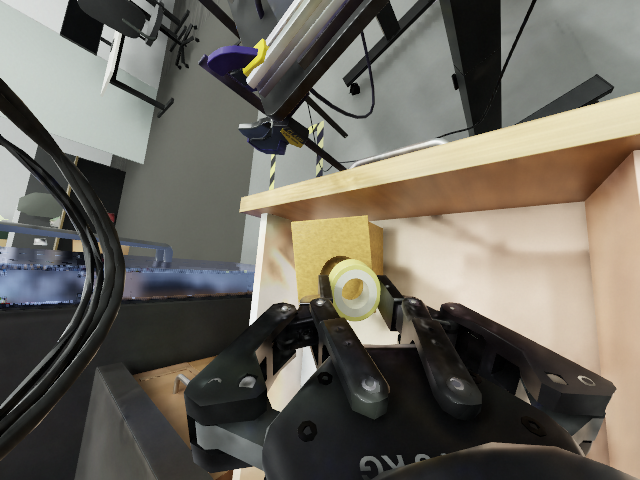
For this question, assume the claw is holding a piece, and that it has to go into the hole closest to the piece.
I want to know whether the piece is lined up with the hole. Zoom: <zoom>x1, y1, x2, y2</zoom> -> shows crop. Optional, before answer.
<zoom>280, 210, 380, 310</zoom>
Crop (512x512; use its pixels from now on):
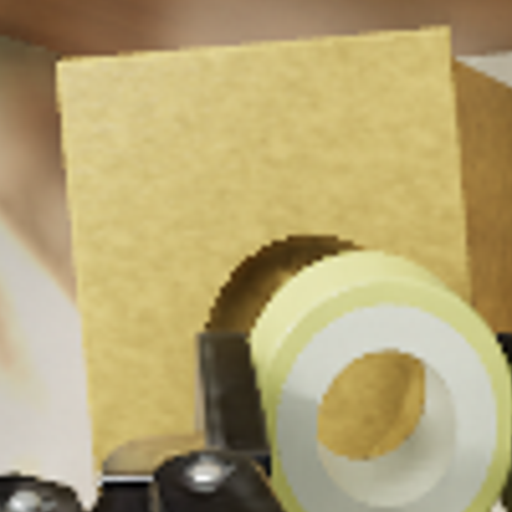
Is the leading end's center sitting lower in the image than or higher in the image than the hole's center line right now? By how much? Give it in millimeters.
Higher, 1.6 mm
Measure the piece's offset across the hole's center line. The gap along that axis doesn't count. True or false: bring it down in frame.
True
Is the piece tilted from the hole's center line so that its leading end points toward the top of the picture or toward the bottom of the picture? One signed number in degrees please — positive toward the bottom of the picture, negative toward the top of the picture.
-8
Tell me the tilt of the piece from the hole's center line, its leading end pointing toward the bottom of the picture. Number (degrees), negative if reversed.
-8
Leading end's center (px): [362, 388]
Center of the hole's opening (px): [314, 364]
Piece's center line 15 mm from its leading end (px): [384, 428]
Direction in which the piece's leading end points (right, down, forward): [-0.06, -0.15, 0.99]
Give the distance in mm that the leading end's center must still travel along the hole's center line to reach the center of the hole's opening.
Can't tell exactly when looking along the axis: about 11 to 32 mm. A side view would help.
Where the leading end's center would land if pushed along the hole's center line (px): [328, 354]
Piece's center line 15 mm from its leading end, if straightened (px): [386, 412]
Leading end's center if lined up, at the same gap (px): [346, 399]
